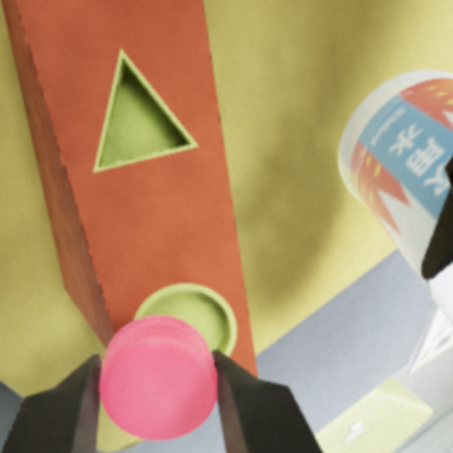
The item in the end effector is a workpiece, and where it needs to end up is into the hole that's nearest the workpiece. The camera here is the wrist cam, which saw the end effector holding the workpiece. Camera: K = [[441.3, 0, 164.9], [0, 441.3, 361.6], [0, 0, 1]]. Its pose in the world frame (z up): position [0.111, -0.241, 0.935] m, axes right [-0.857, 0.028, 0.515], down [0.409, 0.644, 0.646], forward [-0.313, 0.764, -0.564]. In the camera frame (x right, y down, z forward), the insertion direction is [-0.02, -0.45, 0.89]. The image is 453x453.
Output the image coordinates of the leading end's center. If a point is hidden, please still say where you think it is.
(158, 364)
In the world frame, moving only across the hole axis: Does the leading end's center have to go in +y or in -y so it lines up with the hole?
+y
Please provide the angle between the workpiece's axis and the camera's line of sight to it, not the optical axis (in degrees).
27°
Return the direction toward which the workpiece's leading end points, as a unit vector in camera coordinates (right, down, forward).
[-0.04, -0.44, 0.90]
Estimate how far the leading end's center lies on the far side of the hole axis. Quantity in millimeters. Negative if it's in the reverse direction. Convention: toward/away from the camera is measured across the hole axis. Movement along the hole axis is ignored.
-7.0
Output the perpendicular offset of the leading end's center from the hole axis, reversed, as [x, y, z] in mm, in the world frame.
[-7.5, 6.1, 7.1]
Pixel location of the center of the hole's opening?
(184, 334)
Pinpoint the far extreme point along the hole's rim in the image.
(187, 375)
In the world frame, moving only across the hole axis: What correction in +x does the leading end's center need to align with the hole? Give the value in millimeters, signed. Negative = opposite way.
-7.5
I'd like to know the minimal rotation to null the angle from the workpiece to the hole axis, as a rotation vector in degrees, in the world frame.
[0, 1, 1]
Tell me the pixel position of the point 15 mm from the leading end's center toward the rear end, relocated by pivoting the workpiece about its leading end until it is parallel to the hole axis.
(158, 390)
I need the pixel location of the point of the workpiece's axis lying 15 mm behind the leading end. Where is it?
(159, 389)
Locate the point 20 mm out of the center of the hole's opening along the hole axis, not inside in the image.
(187, 357)
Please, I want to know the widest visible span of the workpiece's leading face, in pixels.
106 px
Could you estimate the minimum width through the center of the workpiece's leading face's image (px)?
95 px
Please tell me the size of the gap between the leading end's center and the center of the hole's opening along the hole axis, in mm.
36.9 mm
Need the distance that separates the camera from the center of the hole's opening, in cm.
16.8 cm
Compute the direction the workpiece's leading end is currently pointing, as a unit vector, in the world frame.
[-0.43, 0.40, -0.81]
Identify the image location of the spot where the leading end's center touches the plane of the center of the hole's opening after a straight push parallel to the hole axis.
(157, 319)
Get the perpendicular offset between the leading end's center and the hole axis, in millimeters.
12.0 mm
